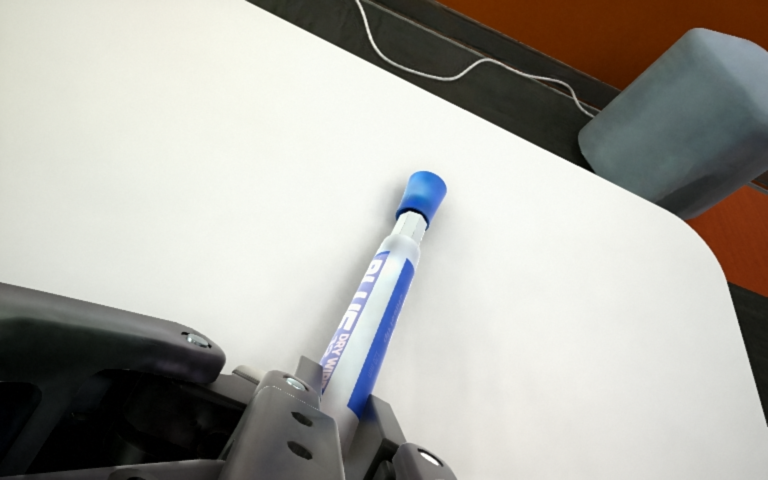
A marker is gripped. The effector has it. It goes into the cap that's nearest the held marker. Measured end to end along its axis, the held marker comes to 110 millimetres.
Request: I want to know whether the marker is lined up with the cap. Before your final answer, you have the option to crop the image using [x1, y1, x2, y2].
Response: [340, 180, 480, 320]
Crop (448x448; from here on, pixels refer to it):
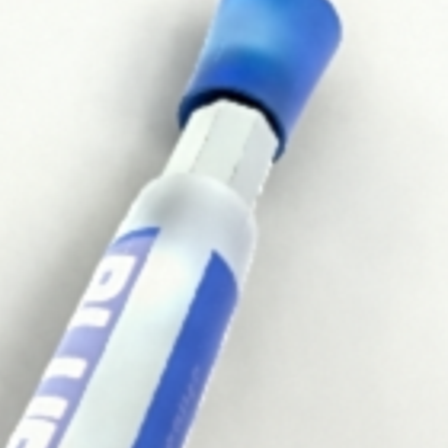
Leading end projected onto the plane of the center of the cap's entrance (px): [240, 121]
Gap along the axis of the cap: 3.9 mm

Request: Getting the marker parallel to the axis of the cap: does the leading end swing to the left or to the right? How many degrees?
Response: Right, 0.4°

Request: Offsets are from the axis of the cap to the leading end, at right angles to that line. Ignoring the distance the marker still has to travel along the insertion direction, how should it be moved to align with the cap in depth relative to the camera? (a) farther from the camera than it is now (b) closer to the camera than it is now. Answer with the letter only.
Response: a

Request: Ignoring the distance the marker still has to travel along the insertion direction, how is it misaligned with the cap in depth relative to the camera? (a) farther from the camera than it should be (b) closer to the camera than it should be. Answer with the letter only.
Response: b
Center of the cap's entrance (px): [231, 128]
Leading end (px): [231, 140]

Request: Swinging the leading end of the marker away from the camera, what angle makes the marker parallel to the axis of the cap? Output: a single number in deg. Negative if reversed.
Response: -10.9

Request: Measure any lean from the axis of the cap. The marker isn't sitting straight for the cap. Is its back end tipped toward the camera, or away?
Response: Toward
